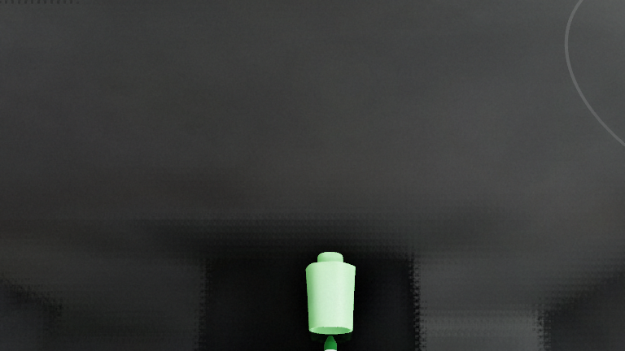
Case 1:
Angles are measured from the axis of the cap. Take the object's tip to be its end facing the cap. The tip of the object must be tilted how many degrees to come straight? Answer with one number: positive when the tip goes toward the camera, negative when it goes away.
+18°
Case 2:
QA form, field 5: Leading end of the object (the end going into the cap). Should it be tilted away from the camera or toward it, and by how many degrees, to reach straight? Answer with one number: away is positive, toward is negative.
-18°
